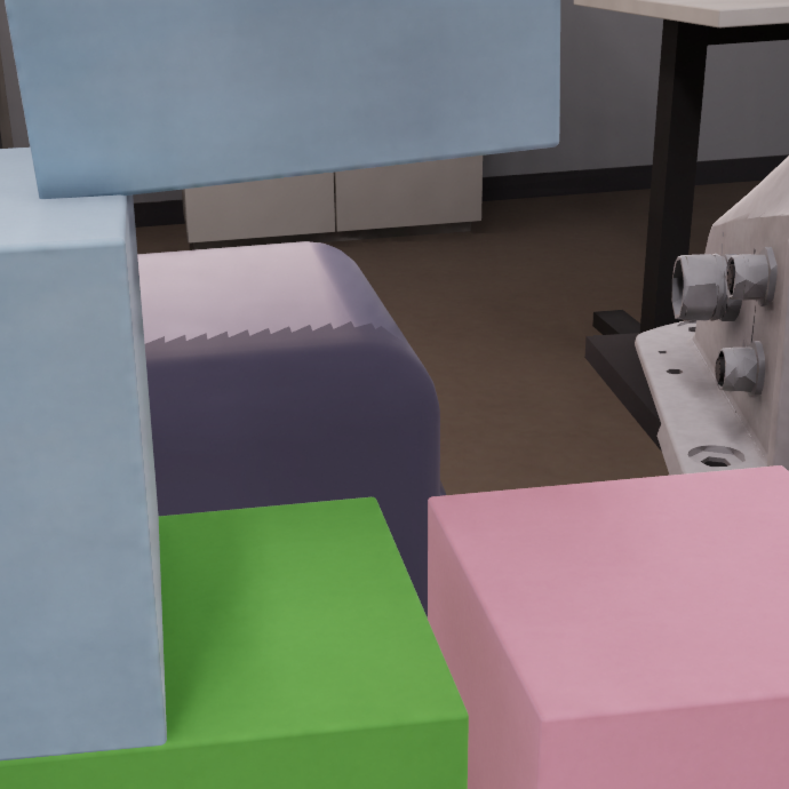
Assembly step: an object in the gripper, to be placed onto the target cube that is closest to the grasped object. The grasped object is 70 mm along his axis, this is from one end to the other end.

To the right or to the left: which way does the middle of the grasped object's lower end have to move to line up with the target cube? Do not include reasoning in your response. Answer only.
Left

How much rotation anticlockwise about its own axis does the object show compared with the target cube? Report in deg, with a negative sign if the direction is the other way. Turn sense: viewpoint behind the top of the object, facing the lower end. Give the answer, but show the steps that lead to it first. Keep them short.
Across its lower end, its midline runs from (61, 155) to (496, 106)
Matched to the target cube, that would run from (61, 156) to (494, 105)
So it's rolled about 2° clockwise
So: -2

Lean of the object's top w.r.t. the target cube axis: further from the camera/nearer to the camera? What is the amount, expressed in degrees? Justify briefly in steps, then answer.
Lower end at (279, 131)
10 mm back along its center line: (273, 66)
If it were straight, that would be at (276, 65)
The difference has a component of 0.2 px nearer to the camera
At about 0.68 px/mm, that's 0.2 / 0.68 = 0.3 mm
Its top leans asin(0.3 / 10) = 2° that way, so its lower end points further from the camera
So: Nearer, 2°

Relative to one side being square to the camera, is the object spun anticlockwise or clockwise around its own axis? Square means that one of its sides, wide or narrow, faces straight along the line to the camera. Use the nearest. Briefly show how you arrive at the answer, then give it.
Across its lower end, its midline runs from (61, 155) to (496, 106)
Square to the camera, that would run from (63, 152) to (499, 108)
So it's rolled about 4° anticlockwise
So: Anticlockwise

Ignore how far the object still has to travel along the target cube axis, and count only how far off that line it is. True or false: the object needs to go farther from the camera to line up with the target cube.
False

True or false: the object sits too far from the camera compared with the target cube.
True

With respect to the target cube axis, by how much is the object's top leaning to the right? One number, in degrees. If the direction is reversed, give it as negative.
-2

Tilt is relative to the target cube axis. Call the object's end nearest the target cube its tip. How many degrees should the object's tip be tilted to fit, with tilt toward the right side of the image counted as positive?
-2°
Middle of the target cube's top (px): (291, 598)
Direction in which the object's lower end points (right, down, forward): [0.10, 0.90, 0.42]
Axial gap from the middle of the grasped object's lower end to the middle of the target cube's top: 71.2 mm
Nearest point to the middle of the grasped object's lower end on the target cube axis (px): (269, 158)
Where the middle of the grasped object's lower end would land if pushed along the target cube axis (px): (298, 528)
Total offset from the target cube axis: 24.3 mm
